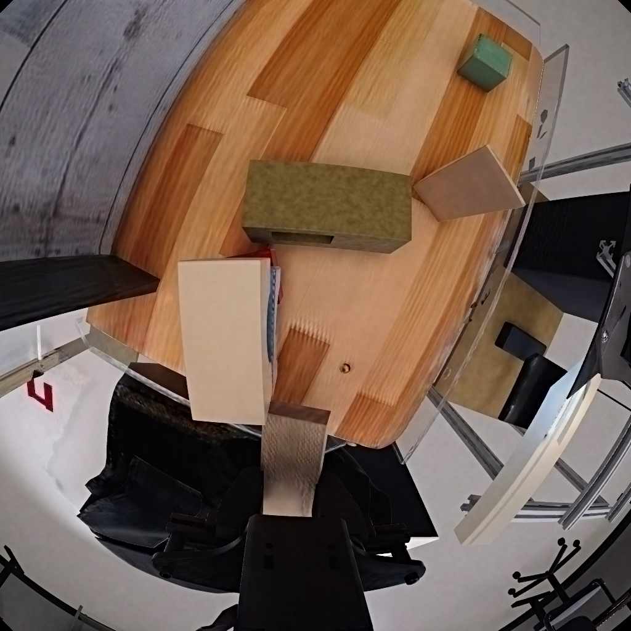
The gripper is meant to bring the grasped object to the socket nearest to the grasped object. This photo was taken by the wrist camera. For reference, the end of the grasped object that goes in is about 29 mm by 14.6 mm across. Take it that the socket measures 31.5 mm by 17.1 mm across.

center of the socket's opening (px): (300, 237)
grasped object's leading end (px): (297, 411)
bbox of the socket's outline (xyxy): [267, 231, 334, 244]
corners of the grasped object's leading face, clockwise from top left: (272, 398), (331, 410), (326, 425), (262, 412)
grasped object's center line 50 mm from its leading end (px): (290, 489)
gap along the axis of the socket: 82.0 mm
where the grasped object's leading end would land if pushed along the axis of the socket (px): (310, 230)

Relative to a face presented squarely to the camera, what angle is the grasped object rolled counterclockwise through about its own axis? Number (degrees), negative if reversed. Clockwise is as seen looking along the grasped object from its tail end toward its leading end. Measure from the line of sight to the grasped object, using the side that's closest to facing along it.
12

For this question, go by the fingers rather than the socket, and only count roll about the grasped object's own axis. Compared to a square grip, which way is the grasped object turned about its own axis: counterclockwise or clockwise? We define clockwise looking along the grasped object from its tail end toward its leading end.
counterclockwise

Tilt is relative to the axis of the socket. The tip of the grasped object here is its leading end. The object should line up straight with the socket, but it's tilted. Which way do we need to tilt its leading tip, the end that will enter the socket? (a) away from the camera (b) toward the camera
a

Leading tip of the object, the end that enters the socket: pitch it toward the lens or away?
Away

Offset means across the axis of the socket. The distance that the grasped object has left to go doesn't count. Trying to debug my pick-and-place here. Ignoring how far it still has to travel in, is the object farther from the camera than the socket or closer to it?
Closer

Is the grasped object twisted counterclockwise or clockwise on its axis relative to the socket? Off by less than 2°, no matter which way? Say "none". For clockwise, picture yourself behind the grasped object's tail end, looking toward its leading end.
counterclockwise
